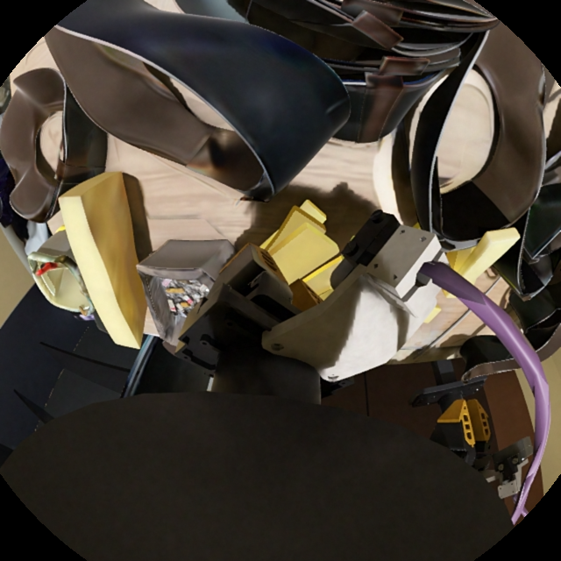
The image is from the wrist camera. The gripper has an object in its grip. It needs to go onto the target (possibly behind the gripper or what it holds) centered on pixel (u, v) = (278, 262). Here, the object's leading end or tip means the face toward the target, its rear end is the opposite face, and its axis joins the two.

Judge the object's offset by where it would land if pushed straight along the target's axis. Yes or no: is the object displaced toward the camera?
Yes
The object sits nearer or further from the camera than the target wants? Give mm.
Nearer, 2.8 mm.
